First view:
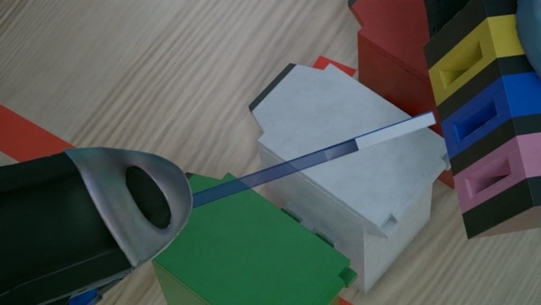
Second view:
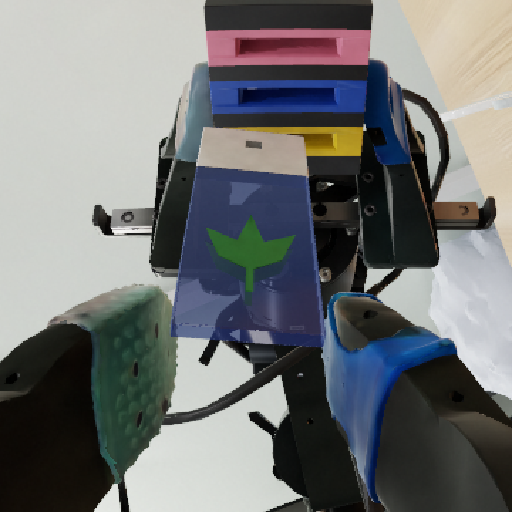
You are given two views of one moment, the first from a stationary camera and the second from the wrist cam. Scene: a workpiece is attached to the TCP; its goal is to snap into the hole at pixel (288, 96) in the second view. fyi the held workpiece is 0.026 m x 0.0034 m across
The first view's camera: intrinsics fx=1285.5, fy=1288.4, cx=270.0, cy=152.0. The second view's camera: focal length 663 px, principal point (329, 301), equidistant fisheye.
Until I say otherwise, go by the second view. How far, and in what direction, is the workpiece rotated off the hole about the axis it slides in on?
8 degrees clockwise

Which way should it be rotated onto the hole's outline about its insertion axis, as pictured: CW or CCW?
CCW

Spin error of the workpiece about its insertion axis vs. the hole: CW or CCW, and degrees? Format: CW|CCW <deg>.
CW 8

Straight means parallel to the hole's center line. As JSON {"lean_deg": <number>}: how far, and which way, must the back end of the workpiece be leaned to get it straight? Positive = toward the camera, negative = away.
{"lean_deg": -10}

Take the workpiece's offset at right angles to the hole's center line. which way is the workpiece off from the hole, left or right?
left

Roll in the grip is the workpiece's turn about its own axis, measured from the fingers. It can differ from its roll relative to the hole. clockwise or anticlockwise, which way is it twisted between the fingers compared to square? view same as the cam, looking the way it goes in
clockwise

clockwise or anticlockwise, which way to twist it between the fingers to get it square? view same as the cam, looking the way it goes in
anticlockwise
